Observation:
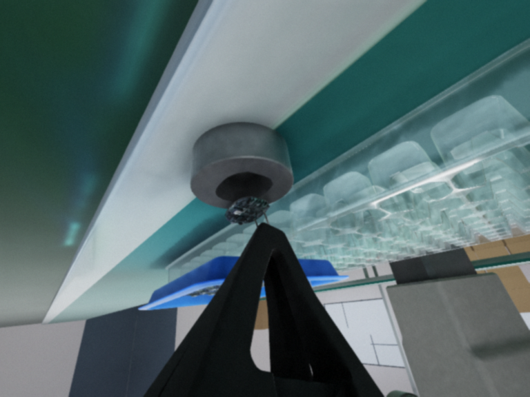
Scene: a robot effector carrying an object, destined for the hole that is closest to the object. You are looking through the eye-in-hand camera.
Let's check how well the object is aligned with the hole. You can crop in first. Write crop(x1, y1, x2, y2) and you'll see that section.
crop(200, 130, 330, 260)
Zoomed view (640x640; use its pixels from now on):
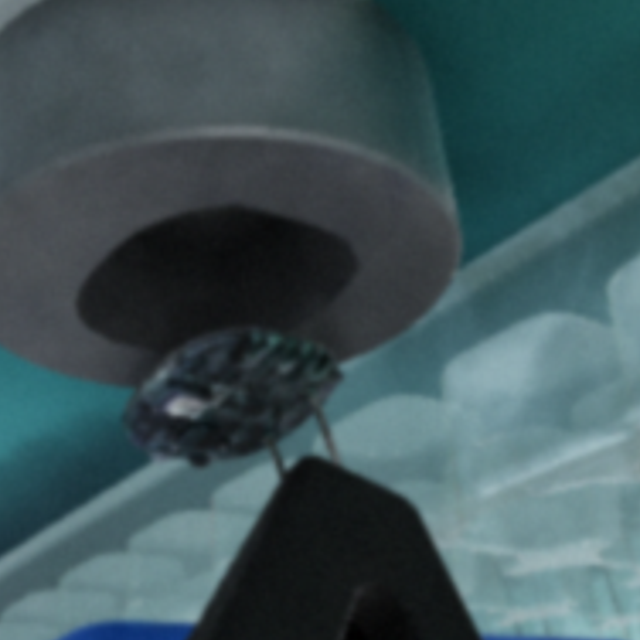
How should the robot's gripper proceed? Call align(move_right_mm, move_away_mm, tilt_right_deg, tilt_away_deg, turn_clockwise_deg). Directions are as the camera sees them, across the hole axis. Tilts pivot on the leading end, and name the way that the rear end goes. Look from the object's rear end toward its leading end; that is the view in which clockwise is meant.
align(-0.7, -19.7, -5, 8, 0)
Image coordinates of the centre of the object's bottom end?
(230, 395)
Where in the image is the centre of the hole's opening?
(215, 289)
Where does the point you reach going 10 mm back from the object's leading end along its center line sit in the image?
(245, 477)
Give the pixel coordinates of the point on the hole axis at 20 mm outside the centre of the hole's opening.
(231, 498)
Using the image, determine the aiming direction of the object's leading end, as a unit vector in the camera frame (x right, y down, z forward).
[-0.20, -0.80, 0.56]
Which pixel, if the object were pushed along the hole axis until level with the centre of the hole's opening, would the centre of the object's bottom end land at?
(229, 378)
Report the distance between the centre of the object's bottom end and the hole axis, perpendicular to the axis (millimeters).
19.7
